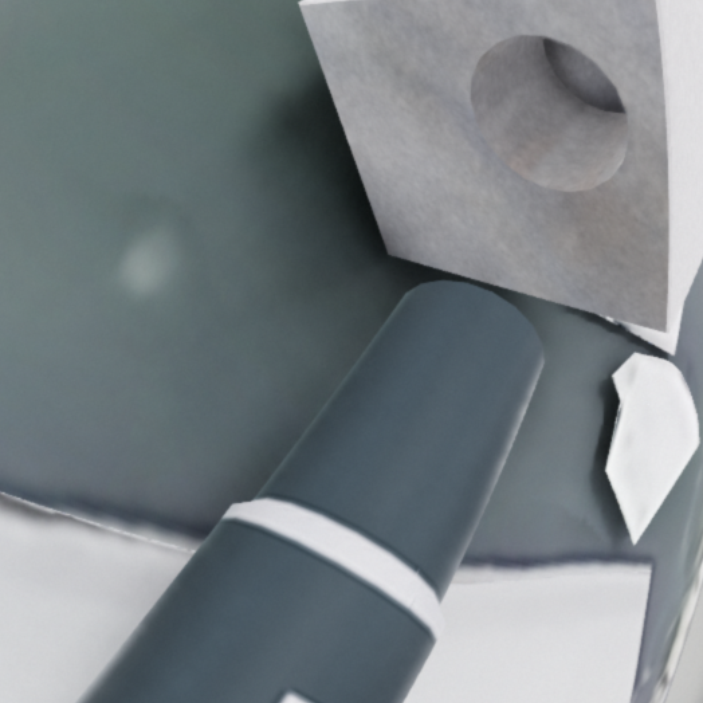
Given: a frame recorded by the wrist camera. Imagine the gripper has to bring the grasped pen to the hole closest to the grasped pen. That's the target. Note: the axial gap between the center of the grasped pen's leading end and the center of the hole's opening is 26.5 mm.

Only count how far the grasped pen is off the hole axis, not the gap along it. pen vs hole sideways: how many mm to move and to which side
10.8 mm, left
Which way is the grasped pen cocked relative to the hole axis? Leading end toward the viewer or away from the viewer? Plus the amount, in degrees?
Away, 11°
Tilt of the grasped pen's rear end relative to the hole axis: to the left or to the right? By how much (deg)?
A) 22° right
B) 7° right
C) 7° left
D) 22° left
B
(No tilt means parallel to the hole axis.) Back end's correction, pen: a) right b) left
b
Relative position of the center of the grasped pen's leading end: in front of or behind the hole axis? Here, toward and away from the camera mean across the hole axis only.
Behind
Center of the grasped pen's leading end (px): [467, 342]
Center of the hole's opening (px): [545, 117]
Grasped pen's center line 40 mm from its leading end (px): [297, 629]
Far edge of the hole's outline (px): [510, 168]
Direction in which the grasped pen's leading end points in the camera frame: [0.48, -0.54, 0.69]
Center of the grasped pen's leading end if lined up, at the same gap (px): [437, 235]
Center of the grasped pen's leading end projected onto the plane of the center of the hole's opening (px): [561, 218]
